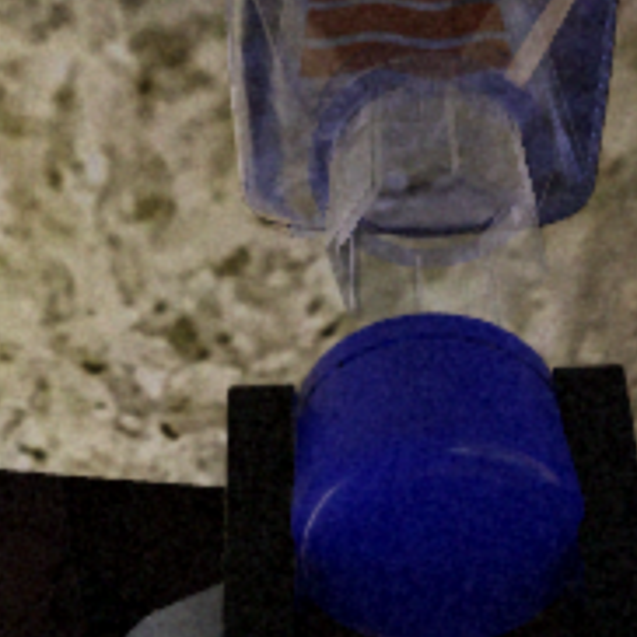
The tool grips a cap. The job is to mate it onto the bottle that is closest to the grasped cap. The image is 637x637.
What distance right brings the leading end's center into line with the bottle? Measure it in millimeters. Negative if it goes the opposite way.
2.8
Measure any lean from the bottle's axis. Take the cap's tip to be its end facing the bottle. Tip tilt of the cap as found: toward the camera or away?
As found, the tip is tilted 5° away from the camera.
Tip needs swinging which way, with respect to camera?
Toward the camera.
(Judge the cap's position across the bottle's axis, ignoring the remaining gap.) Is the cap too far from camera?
Yes
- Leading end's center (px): (428,426)
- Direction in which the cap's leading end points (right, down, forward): [-0.10, -0.53, 0.84]
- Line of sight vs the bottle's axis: 36 deg
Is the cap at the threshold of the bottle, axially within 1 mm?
No
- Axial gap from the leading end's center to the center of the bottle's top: 10.4 mm
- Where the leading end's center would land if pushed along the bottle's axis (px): (424,368)
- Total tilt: 5 deg
